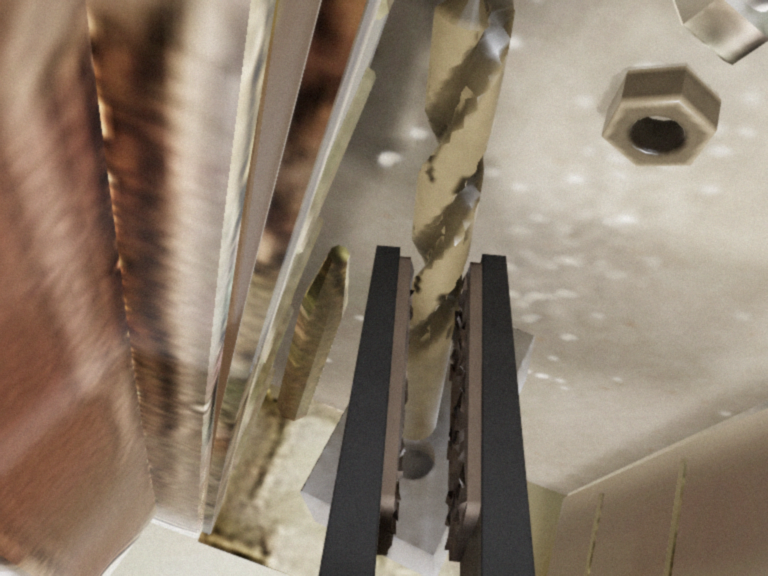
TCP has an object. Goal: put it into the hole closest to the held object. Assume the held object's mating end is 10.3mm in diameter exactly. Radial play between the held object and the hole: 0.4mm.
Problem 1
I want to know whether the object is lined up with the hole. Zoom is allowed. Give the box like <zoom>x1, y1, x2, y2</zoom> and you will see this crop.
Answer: <zoom>340, 350, 520, 530</zoom>
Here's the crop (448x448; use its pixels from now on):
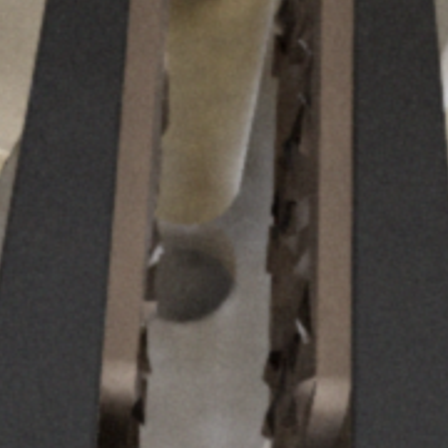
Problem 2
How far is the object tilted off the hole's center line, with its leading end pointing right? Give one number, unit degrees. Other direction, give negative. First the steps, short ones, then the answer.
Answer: Leading end at [185, 179]
20 mm back along its center line: [200, 75]
If it were straight, that would be at [178, 98]
The difference has a component of 24.3 px right
At about 11.38 px/mm, that's 24.3 / 11.38 = 2.1 mm
Its rear end leans asin(2.1 / 20) = 6° that way, so its leading end points left
Answer: -6
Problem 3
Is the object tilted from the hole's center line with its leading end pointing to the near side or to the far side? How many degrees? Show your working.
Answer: If it were straight, the object would be seen about 21° from end-on
It's seen about 27° from end-on
Its rear end leans 27 - 21 = 6° to the far side, so its leading end points to the near side
Answer: Near side, 6°
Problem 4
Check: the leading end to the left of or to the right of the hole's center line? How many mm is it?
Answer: Right, 1.3 mm
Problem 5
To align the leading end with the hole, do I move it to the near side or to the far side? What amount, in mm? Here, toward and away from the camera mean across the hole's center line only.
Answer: Near side, 6.7 mm
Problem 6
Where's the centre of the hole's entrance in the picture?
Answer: [179, 266]
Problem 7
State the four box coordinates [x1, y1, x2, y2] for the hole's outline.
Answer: [123, 212, 236, 322]
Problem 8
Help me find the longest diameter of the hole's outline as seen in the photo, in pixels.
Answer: 114 px
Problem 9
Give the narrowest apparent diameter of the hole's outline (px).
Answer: 110 px
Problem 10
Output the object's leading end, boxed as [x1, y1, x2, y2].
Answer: [131, 131, 239, 228]
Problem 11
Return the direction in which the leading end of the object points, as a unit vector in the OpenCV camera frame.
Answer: [-0.04, 0.59, 0.81]
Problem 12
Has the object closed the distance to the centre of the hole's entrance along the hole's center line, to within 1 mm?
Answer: No
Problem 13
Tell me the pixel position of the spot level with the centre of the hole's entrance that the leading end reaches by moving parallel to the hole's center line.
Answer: [187, 199]
